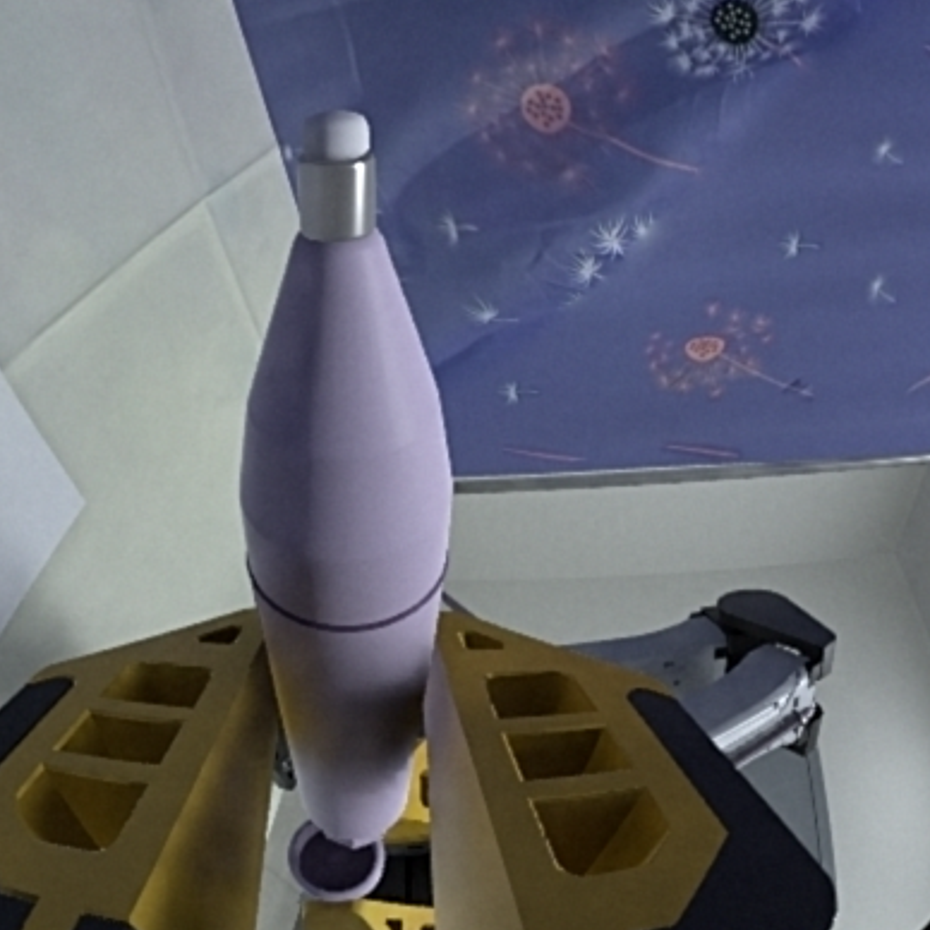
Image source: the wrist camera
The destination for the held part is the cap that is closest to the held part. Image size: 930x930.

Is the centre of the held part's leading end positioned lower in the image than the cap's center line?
No
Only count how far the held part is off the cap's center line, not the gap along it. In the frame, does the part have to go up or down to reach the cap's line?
It has to go down in the frame.
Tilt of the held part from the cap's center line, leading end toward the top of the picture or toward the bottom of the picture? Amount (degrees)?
Down, 5°
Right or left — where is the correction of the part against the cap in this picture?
Left
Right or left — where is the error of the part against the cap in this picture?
Right
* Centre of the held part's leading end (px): [354, 813]
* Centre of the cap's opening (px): [335, 854]
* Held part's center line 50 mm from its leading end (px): [352, 715]
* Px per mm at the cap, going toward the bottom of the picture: 4.2
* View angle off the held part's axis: 18°
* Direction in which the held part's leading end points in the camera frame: [0.03, 0.79, 0.61]
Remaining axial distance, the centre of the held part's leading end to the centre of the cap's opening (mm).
Unclear when looking along the axis: roughly 0 to 8 mm. A look from the side would settle it.
